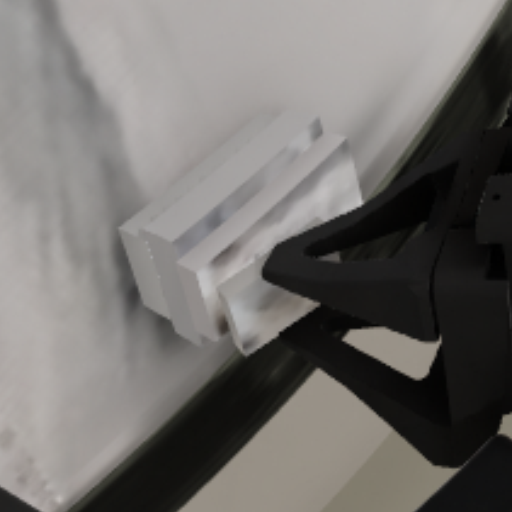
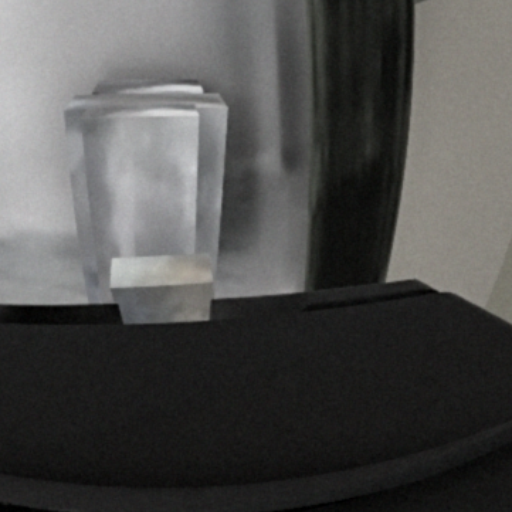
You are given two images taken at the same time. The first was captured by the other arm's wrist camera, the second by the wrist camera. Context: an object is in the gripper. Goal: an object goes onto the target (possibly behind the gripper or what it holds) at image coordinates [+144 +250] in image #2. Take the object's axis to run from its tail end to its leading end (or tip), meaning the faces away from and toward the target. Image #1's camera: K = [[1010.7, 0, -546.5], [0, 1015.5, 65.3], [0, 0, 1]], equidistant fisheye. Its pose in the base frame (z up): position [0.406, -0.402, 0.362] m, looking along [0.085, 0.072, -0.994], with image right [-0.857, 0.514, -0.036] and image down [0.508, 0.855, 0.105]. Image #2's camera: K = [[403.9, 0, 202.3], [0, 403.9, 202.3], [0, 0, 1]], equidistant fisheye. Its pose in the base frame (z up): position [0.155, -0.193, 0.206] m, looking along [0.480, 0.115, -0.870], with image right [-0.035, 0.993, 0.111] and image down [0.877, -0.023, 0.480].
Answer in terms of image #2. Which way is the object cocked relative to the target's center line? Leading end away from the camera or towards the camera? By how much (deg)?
towards, 15°
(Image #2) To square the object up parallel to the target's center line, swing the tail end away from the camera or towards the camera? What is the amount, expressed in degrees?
towards, 15°
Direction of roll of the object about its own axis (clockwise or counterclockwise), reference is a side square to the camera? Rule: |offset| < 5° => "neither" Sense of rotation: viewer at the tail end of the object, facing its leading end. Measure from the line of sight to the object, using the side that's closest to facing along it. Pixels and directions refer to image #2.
neither
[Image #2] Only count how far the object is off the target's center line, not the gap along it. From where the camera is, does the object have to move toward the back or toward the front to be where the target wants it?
front
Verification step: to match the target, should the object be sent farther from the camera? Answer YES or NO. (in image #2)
NO
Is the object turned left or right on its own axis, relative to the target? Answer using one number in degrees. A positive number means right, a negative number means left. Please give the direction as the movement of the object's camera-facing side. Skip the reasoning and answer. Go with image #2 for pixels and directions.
-3
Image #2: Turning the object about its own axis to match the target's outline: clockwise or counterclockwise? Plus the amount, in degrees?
clockwise, 3°
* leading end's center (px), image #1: (277,281)
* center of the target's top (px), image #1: (286,238)
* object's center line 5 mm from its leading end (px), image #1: (283,287)
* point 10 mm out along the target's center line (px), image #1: (305,246)
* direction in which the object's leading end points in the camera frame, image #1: [0.26, -0.22, 0.94]
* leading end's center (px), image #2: (165,301)
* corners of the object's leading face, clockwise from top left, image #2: (111,258), (209,252), (207,332), (133,336)
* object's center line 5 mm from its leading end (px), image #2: (166,316)
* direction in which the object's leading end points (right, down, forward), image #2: [-0.09, -0.69, 0.72]
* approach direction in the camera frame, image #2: [-0.11, -0.48, 0.87]
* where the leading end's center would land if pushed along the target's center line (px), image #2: (164,285)
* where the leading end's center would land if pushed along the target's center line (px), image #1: (263,275)
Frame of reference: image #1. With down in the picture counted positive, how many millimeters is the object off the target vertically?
13.8 mm
